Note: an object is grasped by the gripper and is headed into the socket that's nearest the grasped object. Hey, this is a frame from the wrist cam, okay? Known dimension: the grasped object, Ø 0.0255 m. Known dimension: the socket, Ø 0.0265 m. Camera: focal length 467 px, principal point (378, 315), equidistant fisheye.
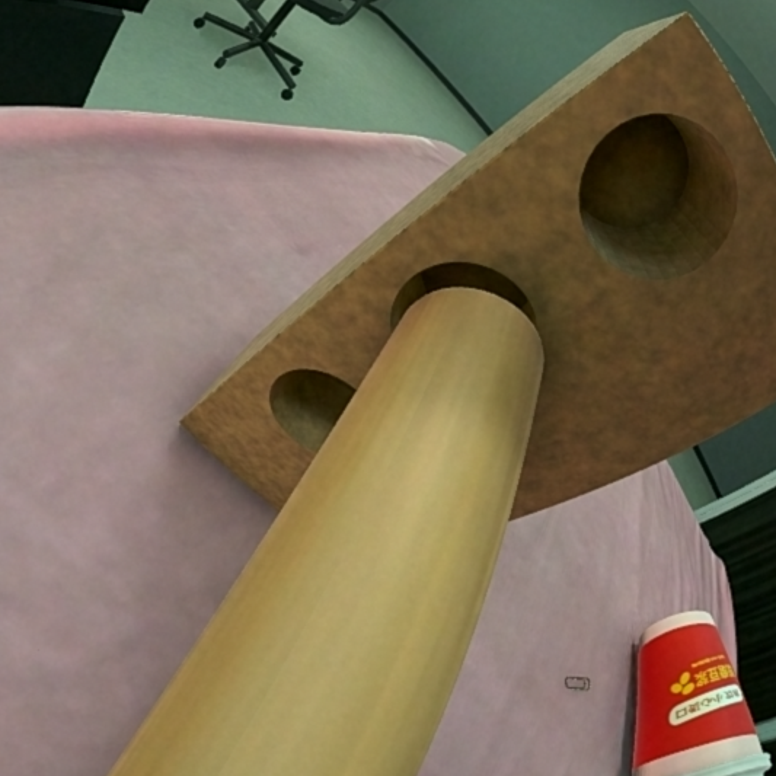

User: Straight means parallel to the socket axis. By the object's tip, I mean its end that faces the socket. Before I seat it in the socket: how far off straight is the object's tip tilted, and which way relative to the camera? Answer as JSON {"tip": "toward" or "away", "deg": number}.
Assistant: {"tip": "toward", "deg": 6.4}
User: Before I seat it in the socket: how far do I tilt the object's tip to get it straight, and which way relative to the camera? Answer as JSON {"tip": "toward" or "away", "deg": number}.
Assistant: {"tip": "away", "deg": 6.4}
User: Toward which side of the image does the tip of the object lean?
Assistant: Right
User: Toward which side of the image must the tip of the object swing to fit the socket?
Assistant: Left
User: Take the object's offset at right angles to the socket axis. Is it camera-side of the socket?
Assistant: No.
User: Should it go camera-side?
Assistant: Yes.
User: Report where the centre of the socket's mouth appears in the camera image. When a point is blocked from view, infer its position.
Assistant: (462, 331)
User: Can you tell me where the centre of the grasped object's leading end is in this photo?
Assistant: (470, 348)
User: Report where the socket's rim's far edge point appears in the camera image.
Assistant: (448, 387)
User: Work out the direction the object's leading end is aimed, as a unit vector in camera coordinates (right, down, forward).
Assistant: [0.38, -0.56, 0.74]
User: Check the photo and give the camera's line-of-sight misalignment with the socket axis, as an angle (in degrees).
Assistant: 32.5°
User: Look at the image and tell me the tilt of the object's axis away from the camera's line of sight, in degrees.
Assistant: 40.9°
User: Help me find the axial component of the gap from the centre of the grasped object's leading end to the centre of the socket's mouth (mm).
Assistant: 3.7 mm
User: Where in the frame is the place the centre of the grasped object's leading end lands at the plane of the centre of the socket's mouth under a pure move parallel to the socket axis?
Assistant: (473, 337)
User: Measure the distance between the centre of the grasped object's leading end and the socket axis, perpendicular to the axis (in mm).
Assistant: 2.3 mm
